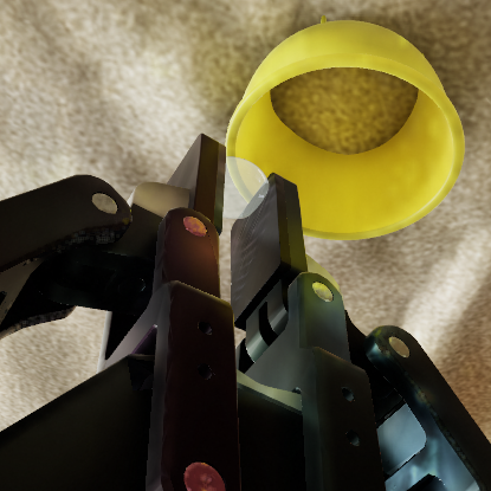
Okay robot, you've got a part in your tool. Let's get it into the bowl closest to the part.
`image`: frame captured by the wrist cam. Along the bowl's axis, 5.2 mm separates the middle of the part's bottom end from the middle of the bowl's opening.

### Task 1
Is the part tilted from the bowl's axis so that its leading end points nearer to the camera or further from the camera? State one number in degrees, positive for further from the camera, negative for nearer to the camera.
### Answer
0.9
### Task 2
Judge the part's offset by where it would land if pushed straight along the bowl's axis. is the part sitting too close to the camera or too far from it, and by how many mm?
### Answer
too far from the camera, 5 mm
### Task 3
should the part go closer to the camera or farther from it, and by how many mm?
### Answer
closer to the camera, 5 mm
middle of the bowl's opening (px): (341, 160)
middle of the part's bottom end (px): (233, 180)
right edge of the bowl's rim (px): (451, 169)
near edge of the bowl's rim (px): (356, 68)
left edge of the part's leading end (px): (197, 177)
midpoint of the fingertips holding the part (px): (229, 185)
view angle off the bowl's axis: 39.8°
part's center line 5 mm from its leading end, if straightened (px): (230, 193)
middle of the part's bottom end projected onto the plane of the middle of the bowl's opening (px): (235, 167)
